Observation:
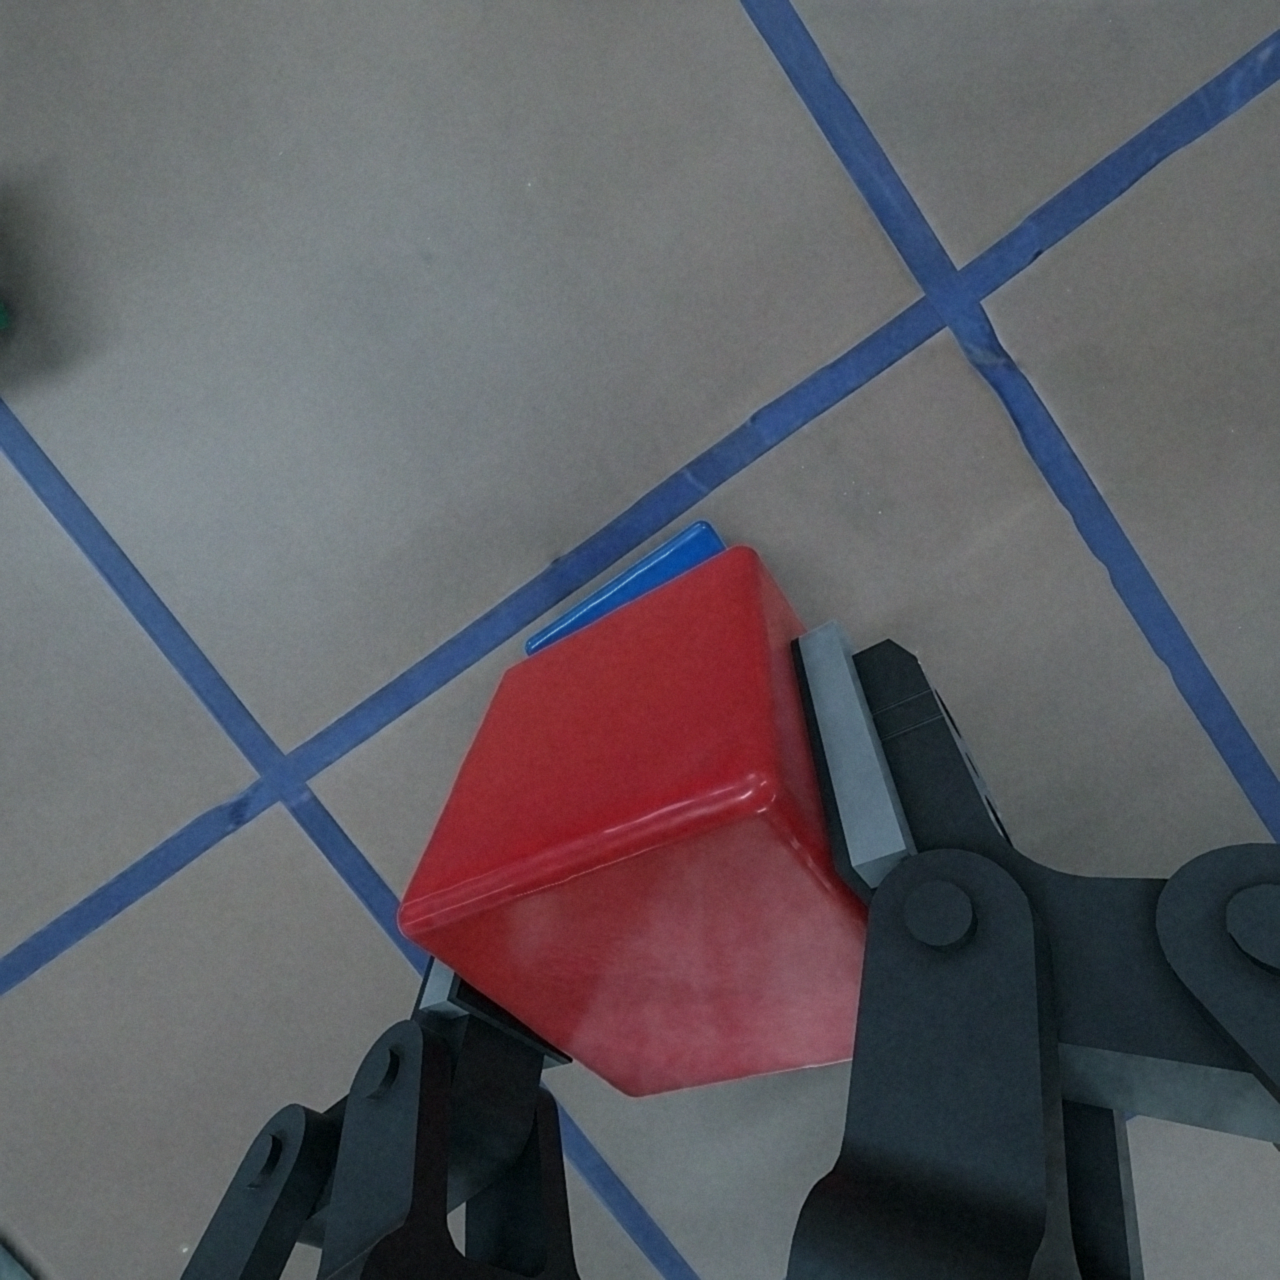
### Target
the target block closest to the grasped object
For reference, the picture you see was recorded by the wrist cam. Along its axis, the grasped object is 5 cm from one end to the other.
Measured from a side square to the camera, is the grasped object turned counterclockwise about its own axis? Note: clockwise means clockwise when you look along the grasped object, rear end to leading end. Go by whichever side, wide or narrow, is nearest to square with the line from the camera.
yes
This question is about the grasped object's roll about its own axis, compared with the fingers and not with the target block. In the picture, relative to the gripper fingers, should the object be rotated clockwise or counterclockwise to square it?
It should be rotated counterclockwise.
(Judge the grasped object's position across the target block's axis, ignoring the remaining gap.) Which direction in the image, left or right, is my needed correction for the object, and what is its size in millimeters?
Left, 2.4 mm
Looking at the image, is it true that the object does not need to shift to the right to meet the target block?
Yes
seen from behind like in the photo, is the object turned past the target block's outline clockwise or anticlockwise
clockwise
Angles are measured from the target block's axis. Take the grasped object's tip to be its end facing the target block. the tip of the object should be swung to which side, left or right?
left
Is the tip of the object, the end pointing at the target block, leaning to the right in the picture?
Yes
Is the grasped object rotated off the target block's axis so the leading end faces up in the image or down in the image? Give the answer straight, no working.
up
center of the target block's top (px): (675, 678)
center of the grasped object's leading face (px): (692, 706)
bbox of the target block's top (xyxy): [519, 518, 833, 827]
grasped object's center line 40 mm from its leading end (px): (683, 911)
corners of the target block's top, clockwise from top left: (519, 649), (705, 518), (833, 706), (648, 827)
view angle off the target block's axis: 11°
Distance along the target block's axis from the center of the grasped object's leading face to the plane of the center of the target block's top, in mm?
Unclear when looking along the axis: roughly 23 to 38 mm. A side view would settle it.
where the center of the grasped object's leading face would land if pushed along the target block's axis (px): (686, 678)
